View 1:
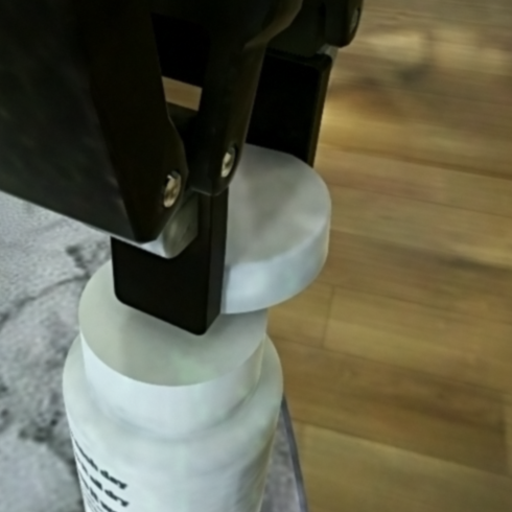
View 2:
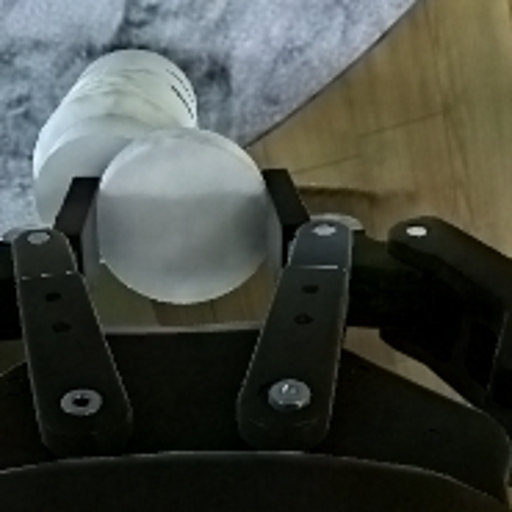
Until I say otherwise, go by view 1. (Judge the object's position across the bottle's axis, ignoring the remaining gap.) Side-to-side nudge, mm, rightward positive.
-10.7 mm

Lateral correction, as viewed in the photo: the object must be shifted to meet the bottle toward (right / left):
Left

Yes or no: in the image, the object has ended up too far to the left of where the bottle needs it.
No

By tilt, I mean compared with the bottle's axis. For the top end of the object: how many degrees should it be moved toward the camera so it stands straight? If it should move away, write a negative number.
+2°

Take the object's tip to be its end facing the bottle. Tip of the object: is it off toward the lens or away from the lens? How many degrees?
Toward the lens, 2°

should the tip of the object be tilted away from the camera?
yes

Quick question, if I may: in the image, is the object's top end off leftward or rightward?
It is off 4° leftward.

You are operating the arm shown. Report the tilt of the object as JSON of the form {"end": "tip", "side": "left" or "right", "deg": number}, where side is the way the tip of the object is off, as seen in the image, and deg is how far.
{"end": "tip", "side": "right", "deg": 4}

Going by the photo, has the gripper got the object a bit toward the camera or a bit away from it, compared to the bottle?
A bit away from the camera, 18.4 mm.

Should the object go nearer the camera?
Yes
